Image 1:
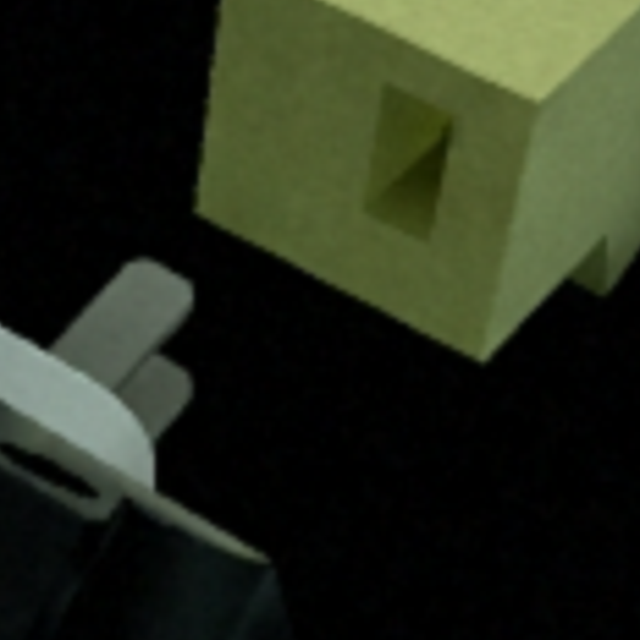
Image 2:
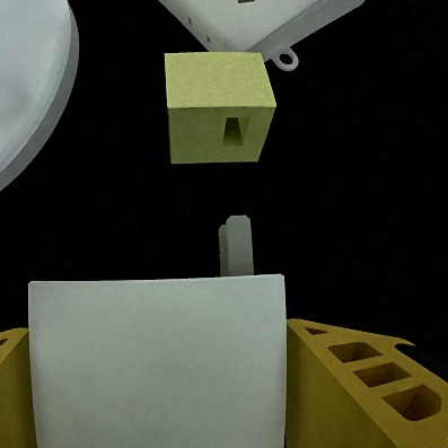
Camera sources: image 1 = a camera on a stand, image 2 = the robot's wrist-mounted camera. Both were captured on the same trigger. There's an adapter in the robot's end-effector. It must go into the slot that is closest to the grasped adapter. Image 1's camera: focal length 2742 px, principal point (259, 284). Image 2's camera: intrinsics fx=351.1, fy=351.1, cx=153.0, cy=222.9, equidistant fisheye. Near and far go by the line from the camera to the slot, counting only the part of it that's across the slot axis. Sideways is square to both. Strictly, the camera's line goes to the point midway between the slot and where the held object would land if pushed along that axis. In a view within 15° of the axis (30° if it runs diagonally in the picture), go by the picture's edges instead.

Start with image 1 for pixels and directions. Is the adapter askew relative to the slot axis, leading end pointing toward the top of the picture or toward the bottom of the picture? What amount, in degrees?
5.7 degrees up
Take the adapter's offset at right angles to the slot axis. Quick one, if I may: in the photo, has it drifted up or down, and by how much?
Up, 3.7 mm
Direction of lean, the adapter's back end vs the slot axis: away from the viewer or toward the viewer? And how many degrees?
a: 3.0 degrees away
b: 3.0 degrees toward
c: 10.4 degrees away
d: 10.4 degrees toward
c
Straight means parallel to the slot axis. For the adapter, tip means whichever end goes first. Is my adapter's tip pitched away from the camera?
No.
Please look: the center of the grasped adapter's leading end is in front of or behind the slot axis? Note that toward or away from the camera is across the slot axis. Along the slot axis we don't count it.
Behind
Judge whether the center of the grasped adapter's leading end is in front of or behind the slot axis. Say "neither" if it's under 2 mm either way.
Behind
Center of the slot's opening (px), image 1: (407, 164)
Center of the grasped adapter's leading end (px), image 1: (169, 322)
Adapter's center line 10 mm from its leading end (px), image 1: (97, 403)
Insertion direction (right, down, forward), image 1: [0.56, -0.51, 0.66]
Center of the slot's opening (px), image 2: (235, 132)
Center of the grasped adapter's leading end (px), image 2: (232, 220)
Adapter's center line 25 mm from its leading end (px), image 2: (237, 310)
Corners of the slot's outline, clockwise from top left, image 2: (226, 117), (250, 117), (243, 145), (221, 146)
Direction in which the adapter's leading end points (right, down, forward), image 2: [-0.03, -0.98, 0.19]
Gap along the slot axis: 30.4 mm
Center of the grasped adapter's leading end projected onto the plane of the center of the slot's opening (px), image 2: (221, 133)
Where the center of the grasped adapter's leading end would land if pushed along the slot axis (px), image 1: (365, 147)
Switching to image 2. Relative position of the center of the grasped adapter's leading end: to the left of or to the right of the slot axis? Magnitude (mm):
4.4 mm left
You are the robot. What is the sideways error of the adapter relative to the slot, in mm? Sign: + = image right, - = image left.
-4.4 mm
